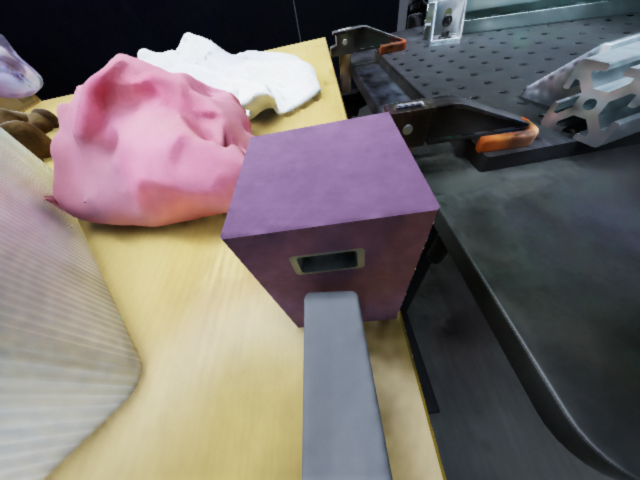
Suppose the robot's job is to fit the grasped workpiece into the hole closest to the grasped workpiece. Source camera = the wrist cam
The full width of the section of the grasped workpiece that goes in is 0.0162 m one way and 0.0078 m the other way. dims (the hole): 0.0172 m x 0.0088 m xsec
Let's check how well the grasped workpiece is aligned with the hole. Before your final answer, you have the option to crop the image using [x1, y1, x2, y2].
[110, 190, 400, 480]
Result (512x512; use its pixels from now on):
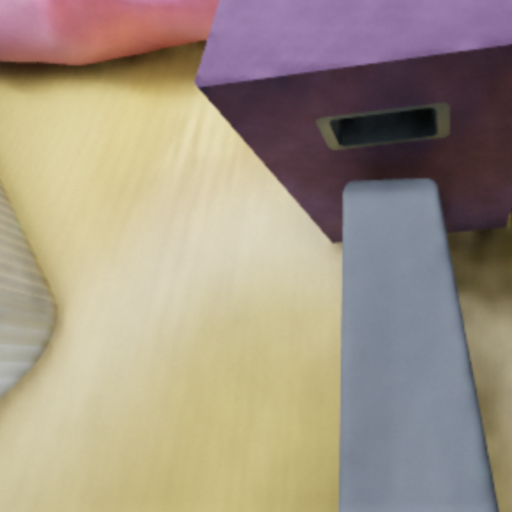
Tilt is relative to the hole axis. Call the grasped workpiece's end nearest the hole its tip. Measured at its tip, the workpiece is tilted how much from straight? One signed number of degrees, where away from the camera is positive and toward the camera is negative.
+10°
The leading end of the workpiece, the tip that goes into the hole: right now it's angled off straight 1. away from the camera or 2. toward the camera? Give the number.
1
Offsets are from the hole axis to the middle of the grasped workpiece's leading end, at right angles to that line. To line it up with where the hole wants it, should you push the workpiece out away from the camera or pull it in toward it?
Pull in
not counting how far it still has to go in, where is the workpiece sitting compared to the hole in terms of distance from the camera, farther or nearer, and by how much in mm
farther, 11.2 mm
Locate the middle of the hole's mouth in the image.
x=385, y=128
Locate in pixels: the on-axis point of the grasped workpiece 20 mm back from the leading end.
x=399, y=310
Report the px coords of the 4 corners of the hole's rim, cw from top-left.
x=327, y=120, x=436, y=107, x=437, y=135, x=340, y=146
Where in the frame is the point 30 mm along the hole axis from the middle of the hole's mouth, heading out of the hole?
x=401, y=346
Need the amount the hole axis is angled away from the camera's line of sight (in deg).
59
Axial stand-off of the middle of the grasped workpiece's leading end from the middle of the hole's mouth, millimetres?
5.6 mm
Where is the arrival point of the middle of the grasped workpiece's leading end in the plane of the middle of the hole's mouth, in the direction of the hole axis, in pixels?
x=387, y=159
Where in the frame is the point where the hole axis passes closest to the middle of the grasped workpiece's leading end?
x=387, y=159
